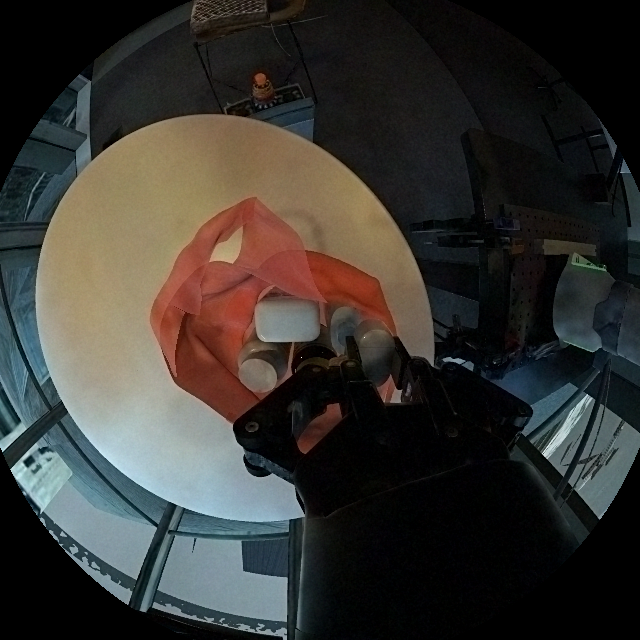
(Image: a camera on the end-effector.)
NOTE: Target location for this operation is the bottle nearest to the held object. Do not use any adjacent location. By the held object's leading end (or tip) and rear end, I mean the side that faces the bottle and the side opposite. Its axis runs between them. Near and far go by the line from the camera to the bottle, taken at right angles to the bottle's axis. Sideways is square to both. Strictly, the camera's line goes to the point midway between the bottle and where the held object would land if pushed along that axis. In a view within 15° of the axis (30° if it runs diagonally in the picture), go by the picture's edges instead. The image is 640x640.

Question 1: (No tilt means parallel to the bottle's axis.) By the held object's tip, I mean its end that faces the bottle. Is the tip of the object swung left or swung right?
It's swung right.
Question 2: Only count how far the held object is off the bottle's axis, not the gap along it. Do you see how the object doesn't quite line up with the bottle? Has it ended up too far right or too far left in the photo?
It's ended up too far right.
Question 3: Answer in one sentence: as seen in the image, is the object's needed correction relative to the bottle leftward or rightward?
Its needed correction is leftward.
